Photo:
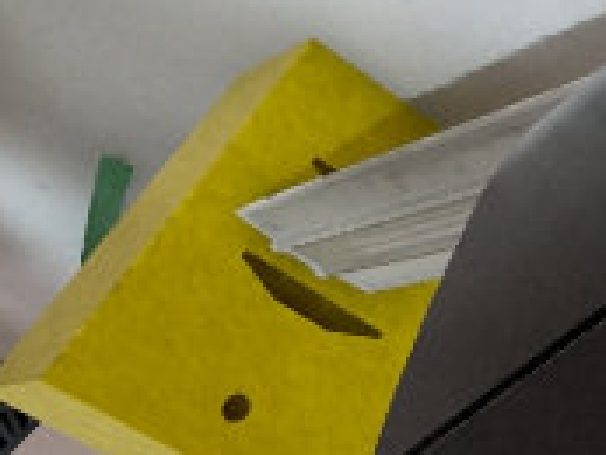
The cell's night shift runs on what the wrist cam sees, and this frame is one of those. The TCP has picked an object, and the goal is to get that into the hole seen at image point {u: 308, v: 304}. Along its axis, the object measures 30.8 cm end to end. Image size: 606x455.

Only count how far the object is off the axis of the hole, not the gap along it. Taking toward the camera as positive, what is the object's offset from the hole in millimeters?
1.0 mm

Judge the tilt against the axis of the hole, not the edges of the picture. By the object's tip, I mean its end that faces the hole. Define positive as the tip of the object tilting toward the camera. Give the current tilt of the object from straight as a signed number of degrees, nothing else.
-3

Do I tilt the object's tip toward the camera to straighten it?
Yes.

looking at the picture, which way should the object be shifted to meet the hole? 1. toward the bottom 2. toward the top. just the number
1
